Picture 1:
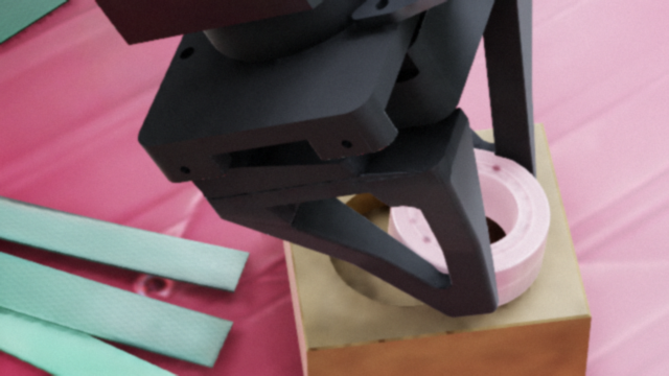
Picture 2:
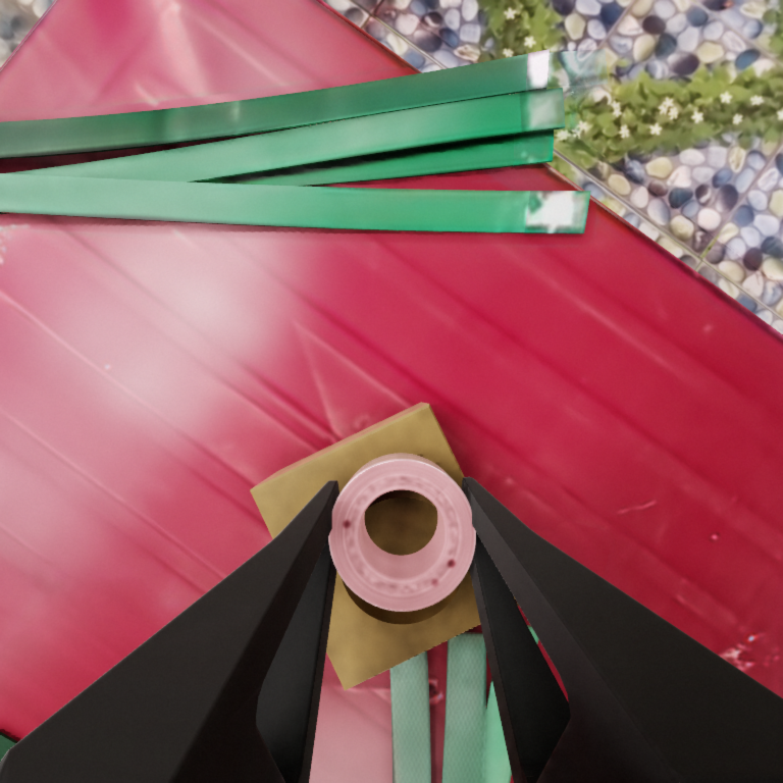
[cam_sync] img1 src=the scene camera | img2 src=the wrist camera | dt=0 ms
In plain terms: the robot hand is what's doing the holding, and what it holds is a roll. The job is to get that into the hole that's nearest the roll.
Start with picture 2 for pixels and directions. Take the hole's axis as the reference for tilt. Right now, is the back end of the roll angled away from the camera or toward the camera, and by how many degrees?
Toward the camera, 4 degrees

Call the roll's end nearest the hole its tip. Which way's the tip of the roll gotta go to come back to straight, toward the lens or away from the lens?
Toward

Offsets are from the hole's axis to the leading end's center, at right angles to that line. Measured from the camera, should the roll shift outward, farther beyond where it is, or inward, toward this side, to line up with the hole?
Outward

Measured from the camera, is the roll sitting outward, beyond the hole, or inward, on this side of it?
Inward

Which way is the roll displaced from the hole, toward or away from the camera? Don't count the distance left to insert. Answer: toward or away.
toward
